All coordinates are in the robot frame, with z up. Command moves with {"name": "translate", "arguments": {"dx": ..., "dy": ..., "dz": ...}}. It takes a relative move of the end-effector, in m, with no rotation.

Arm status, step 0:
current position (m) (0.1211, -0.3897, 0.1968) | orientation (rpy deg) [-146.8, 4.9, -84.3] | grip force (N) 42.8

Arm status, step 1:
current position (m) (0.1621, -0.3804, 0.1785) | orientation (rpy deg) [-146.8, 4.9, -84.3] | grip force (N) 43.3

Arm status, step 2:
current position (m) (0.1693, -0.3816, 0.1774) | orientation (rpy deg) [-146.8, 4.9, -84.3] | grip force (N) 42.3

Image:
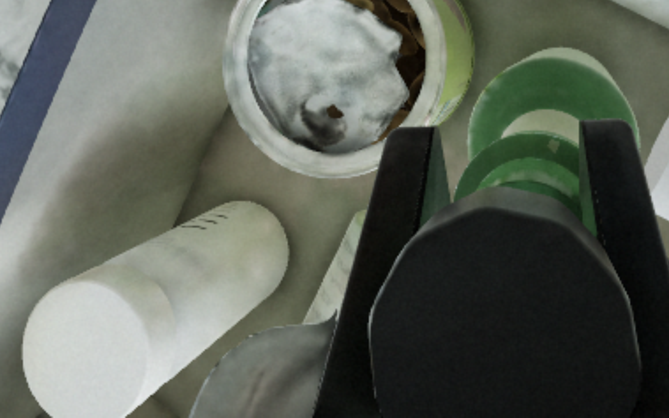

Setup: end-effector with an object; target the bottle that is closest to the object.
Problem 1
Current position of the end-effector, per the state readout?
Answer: (0.1693, -0.3816, 0.1774)

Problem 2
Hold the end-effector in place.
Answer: {"name": "translate", "arguments": {"dx": 0.0000, "dy": 0.0000, "dz": 0.0000}}

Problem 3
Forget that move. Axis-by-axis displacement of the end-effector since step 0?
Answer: (0.0482, 0.0081, -0.0194)

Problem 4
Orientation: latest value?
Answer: [-146.8, 4.9, -84.3]
